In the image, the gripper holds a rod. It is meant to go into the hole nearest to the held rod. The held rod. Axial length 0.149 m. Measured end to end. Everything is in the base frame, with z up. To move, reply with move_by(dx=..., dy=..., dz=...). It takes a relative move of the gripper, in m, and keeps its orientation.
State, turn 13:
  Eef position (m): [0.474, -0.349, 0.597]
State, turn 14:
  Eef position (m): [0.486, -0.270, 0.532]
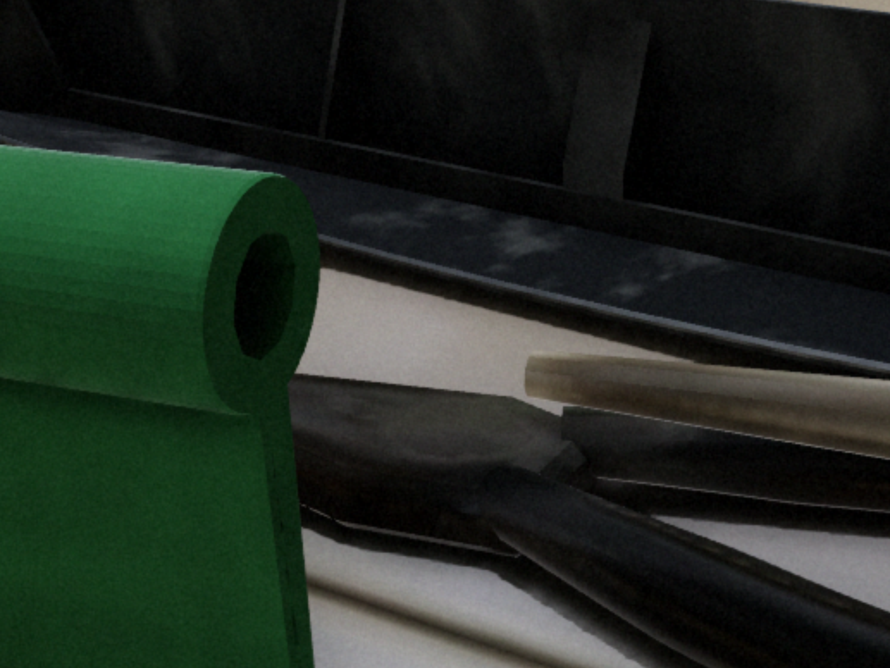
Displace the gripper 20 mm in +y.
move_by(dx=0.000, dy=0.020, dz=0.000)
